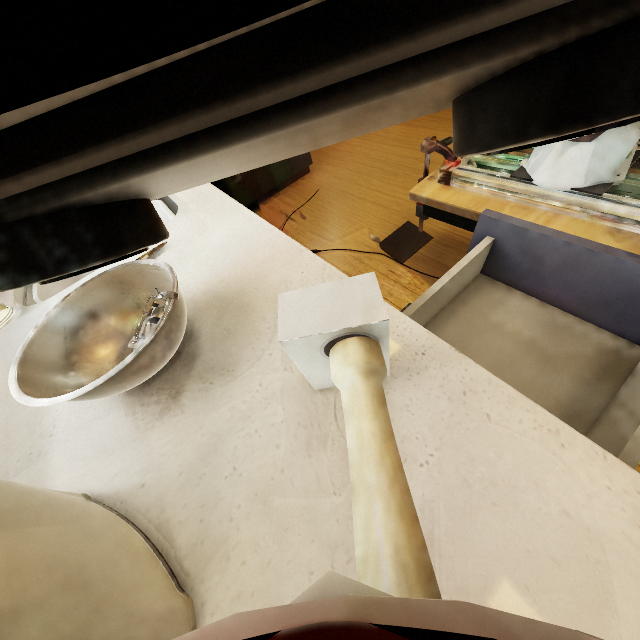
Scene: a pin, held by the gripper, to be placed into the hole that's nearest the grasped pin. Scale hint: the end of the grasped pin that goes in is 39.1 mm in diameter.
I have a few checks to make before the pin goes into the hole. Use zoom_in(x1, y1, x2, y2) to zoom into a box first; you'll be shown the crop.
zoom_in(230, 250, 620, 640)
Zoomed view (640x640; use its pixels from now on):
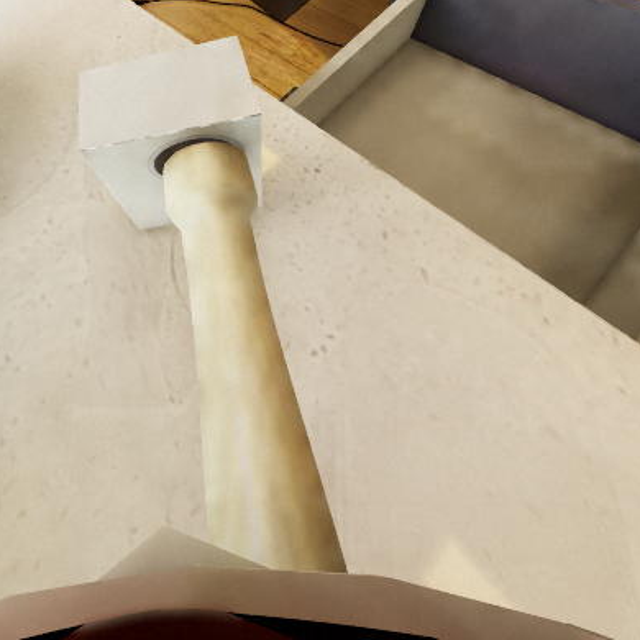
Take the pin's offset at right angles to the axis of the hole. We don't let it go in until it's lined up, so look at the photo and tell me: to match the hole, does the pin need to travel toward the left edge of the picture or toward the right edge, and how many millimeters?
Toward the left edge, 4 mm
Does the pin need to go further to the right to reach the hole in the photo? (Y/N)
N
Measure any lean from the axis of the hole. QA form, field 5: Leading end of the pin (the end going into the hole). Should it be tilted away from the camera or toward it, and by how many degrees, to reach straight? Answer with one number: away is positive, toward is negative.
-5°
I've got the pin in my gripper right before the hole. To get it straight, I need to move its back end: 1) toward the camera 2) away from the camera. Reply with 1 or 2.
2
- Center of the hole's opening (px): (195, 161)
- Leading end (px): (205, 164)
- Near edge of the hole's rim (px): (191, 139)
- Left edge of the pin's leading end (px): (164, 171)
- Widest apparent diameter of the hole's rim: 85 px
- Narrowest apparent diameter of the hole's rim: 40 px
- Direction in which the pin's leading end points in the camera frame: [-0.06, -0.76, 0.65]
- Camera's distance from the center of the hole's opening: 18.9 cm
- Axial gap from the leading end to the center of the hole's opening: 4 mm
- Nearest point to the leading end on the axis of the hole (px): (197, 168)
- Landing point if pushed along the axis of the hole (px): (203, 157)
